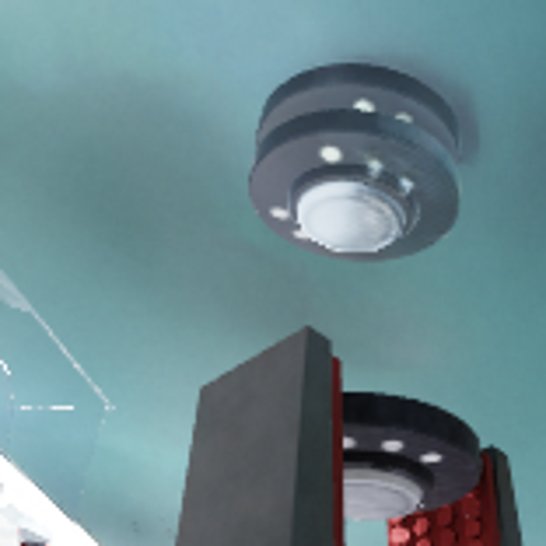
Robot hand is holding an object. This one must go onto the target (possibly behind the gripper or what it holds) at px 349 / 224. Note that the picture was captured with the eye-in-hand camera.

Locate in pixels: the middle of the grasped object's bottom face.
(365, 444)
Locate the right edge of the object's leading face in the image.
(478, 453)
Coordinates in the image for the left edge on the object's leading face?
(251, 435)
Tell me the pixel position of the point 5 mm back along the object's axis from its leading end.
(364, 473)
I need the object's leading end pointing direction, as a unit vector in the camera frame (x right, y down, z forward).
[0.05, -0.86, 0.51]
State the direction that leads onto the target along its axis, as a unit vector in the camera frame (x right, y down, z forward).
[0.09, -0.88, 0.47]
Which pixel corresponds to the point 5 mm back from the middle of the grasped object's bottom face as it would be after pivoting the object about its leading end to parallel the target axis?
(362, 474)
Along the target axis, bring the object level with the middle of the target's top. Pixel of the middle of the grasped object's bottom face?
(384, 263)
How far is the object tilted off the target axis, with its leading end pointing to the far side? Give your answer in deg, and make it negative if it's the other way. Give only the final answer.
3
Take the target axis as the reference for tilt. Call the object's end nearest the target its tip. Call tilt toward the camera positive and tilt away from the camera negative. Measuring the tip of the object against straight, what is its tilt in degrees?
-3°
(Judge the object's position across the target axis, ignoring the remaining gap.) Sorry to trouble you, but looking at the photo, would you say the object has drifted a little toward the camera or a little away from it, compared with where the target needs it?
away
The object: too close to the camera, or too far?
Too far
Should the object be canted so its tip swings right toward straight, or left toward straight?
Right
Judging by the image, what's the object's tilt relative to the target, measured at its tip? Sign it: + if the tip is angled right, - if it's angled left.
-2°
